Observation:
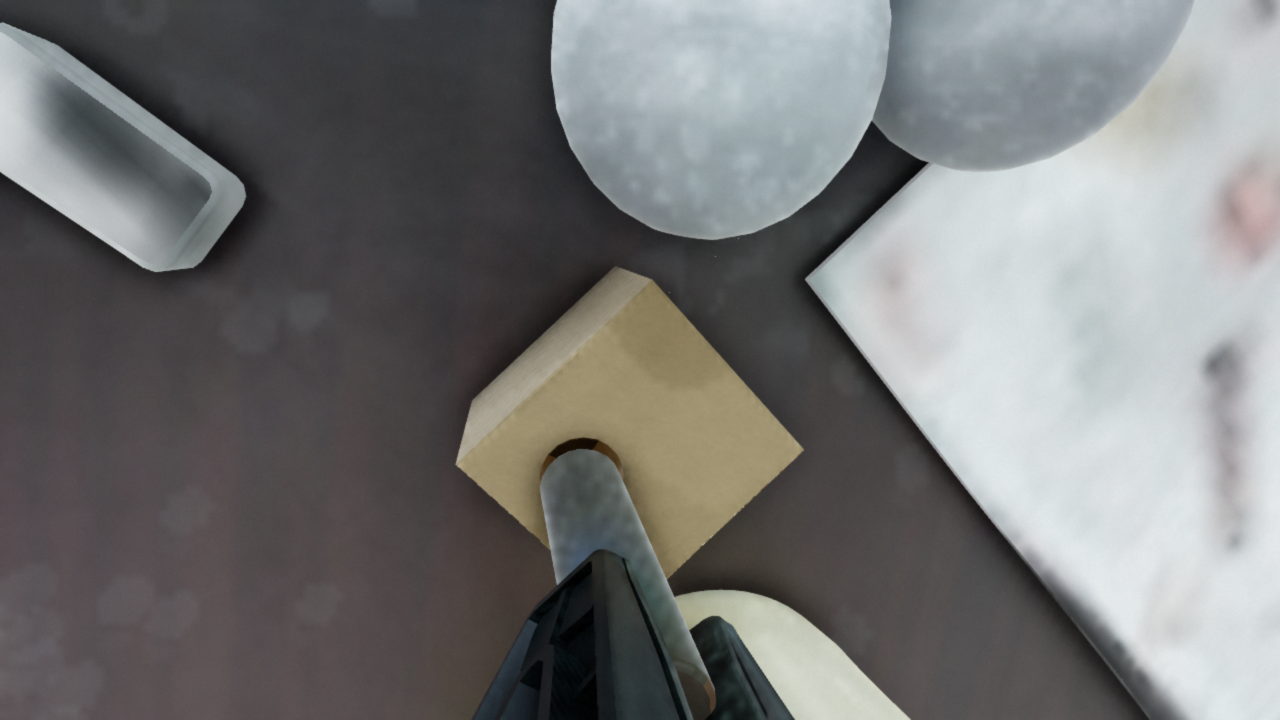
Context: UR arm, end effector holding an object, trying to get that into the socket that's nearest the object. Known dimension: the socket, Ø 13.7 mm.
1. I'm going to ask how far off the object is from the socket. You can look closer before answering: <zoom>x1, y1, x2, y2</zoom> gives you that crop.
<zoom>470, 380, 670, 580</zoom>
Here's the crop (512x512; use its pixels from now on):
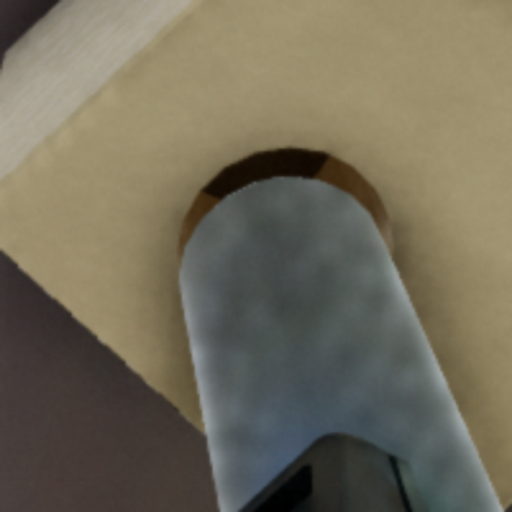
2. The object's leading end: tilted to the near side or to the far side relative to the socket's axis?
near side
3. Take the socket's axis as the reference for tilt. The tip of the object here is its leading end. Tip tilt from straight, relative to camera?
6° toward the camera.
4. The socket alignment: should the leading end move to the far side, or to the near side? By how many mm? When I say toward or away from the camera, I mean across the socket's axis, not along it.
far side, 0.2 mm
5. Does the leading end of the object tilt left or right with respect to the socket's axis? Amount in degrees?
left, 1 degree
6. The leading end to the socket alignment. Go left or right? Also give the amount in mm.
right, 0.5 mm
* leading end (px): [282, 266]
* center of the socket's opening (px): [286, 251]
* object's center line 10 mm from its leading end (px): [306, 347]
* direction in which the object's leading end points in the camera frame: [-0.22, -0.28, 0.93]
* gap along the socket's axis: 2.9 mm
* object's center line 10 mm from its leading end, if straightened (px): [298, 331]
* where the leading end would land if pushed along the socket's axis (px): [277, 250]
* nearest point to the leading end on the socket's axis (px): [290, 268]
